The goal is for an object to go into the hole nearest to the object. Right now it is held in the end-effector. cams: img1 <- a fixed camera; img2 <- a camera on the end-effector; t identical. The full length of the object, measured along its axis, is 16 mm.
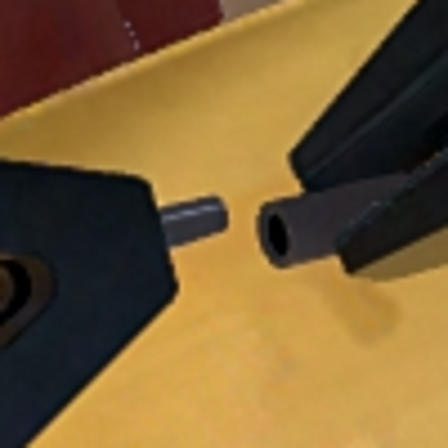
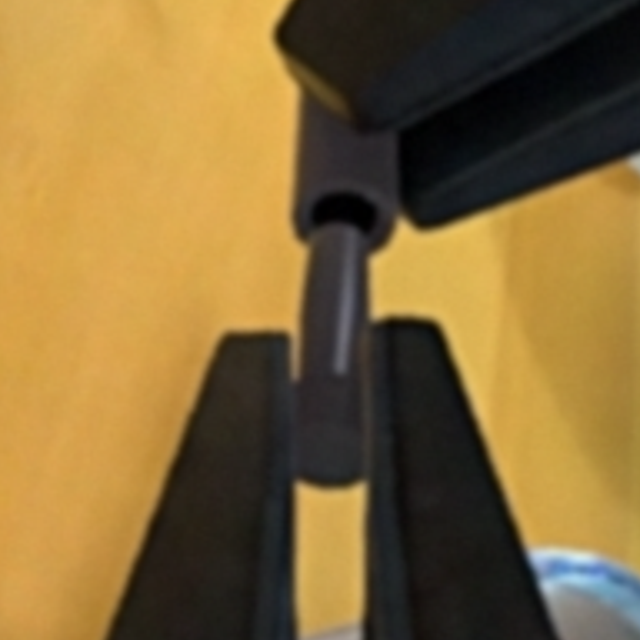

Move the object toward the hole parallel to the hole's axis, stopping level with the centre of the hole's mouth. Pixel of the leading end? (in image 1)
(267, 202)
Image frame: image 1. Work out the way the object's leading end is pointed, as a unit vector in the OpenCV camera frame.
[0.88, -0.33, 0.35]
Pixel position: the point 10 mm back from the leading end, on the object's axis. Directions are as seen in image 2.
(332, 370)
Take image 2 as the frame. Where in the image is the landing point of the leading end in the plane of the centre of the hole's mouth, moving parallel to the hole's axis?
(341, 180)
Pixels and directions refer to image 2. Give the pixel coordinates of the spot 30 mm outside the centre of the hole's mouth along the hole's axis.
(327, 616)
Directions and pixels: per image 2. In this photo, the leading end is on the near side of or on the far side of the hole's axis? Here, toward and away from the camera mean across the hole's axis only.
near side
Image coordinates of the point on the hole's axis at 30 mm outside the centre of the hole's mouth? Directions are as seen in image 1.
(40, 294)
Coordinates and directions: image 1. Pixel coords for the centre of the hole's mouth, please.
(275, 236)
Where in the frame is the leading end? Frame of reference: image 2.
(338, 246)
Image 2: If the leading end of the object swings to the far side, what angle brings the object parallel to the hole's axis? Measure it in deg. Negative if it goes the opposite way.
+3
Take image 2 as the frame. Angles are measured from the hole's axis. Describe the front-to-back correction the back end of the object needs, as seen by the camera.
Leaning toward the camera
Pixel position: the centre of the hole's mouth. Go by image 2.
(344, 221)
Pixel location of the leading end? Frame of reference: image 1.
(219, 213)
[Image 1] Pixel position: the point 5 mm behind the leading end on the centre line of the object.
(181, 223)
